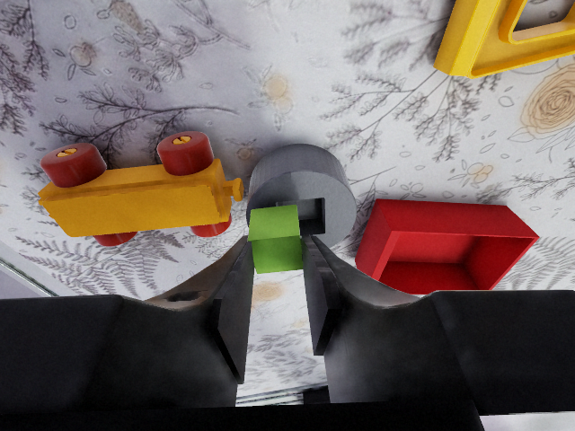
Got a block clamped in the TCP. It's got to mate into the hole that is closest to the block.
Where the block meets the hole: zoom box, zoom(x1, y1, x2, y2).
zoom(190, 110, 390, 310)
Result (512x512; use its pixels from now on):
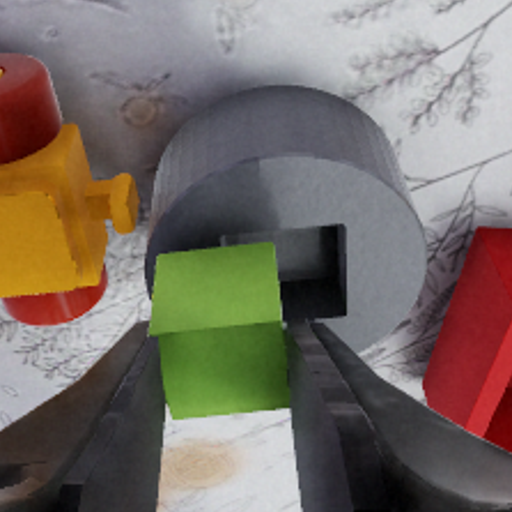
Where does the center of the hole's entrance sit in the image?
(286, 278)
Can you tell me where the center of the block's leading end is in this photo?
(222, 291)
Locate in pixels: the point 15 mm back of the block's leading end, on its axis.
(223, 338)
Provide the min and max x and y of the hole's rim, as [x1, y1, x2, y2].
[218, 223, 347, 327]
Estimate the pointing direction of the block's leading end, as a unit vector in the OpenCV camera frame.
[-0.04, -0.62, 0.78]
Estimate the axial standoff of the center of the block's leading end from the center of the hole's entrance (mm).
4.4
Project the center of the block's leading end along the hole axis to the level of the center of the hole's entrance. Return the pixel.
(222, 278)
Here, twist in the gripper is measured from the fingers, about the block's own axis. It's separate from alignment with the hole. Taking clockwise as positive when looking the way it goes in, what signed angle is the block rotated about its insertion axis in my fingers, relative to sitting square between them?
-7°
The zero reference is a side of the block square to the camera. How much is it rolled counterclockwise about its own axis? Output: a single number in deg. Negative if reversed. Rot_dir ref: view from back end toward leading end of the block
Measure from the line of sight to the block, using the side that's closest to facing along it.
7
